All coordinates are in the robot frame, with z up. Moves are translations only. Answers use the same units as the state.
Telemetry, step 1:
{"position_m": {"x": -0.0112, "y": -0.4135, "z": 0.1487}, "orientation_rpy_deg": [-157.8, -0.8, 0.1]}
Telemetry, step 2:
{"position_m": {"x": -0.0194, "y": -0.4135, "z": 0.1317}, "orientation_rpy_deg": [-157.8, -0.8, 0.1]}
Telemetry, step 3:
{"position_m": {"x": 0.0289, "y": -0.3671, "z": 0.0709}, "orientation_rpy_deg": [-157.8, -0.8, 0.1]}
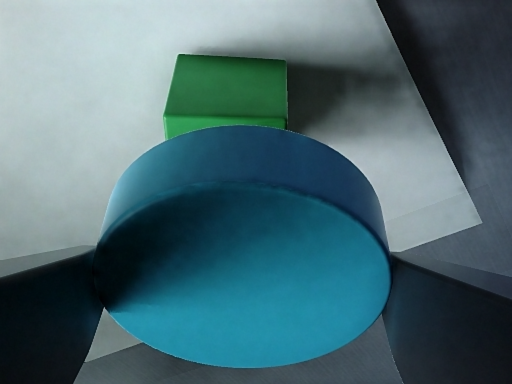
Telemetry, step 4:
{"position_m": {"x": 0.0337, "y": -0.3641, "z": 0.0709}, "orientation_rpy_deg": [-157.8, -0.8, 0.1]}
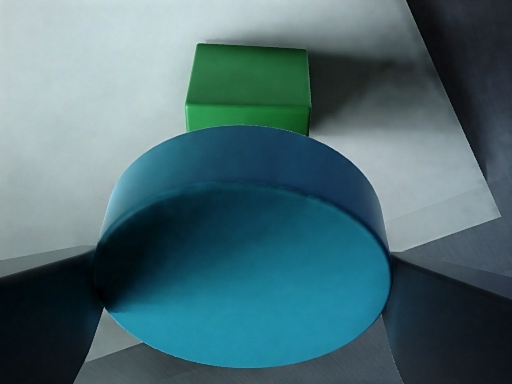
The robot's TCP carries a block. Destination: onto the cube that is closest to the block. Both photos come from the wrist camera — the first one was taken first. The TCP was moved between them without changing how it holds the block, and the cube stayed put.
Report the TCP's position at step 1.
{"x": -0.0112, "y": -0.4135, "z": 0.1487}

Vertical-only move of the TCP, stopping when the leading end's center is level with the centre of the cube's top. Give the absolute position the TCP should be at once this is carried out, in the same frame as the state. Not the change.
{"x": 0.0337, "y": -0.3641, "z": 0.0457}
